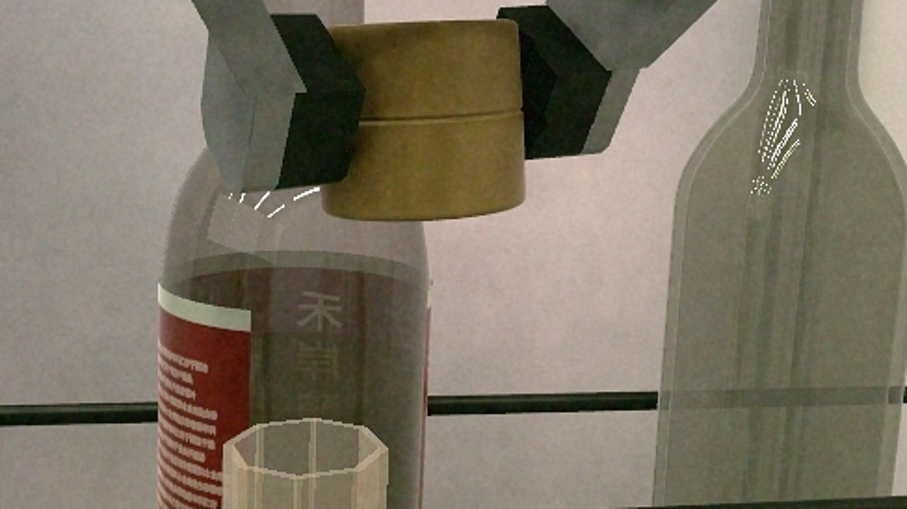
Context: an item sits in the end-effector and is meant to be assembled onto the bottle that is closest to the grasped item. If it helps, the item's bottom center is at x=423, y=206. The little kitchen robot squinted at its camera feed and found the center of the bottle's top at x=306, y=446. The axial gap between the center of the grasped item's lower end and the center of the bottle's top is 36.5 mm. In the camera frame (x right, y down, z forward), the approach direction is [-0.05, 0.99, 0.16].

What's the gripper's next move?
Swing the item's back end 5 deg to the right, pivoting on its bottom. Shift the item 15.9 mm to the left. Then push it straight on.
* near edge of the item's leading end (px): x=428, y=222
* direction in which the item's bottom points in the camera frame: [0.04, 0.99, 0.15]
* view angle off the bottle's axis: 68 deg
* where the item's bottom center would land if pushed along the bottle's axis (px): x=414, y=447
